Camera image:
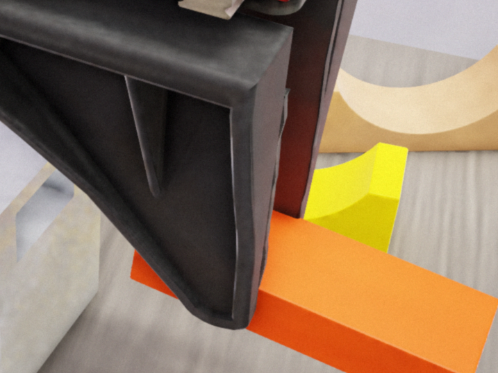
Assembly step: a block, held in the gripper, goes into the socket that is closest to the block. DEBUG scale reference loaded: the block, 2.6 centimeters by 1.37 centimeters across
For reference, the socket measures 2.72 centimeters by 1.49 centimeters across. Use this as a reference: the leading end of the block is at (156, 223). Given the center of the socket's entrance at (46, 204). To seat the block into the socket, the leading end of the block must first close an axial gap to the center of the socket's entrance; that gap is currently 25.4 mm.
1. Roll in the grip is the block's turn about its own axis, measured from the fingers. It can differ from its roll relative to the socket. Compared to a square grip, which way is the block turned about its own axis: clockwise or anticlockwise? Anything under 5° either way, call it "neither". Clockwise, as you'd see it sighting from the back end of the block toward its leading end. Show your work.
Across its leading end, its midline runs from (132, 258) to (179, 190)
Square in the fingers, that would run from (132, 257) to (179, 191)
So it's rolled about 1° anticlockwise
=> neither

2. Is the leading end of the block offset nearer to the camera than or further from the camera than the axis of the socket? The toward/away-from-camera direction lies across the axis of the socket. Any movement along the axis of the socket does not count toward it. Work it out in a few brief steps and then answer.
Leading end at (156, 223), socket at (46, 204)
Gap along the axis ≈ 25.4 mm
Pushed straight in, it lands at (59, 188)
Its miss has a component of 6.7 px further from the camera
Scale that way ≈ 1.6 px/mm
Offset = 6.7 / 1.6 = 4.2 mm
=> further

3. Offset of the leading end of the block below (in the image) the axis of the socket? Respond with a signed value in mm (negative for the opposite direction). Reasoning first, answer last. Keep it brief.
Leading end at (156, 223), socket at (46, 204)
Gap along the axis ≈ 25.4 mm
Pushed straight in, it lands at (59, 188)
Its miss has a component of 20.0 px toward the top of the picture
Scale that way ≈ 4.28 px/mm
Offset = 20.0 / 4.28 = 4.7 mm
=> -4.7

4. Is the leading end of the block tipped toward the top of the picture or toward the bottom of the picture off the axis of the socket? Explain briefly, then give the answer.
Leading end at (156, 223)
50 mm back along its center line: (361, 309)
If it were straight, that would be at (365, 297)
The difference has a component of 12.4 px toward the bottom of the picture
At about 4.59 px/mm, that's 12.4 / 4.59 = 2.7 mm
Its back end leans asin(2.7 / 50) = 3° that way, so its leading end points toward the top of the picture
=> up

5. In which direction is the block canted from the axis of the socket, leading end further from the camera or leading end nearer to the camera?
nearer

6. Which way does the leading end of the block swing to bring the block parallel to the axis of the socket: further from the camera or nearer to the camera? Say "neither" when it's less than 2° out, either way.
further
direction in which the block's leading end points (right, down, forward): [-0.90, -0.37, 0.24]
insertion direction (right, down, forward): [-0.90, -0.31, 0.31]
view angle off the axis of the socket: 68°
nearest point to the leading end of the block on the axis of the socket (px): (144, 240)
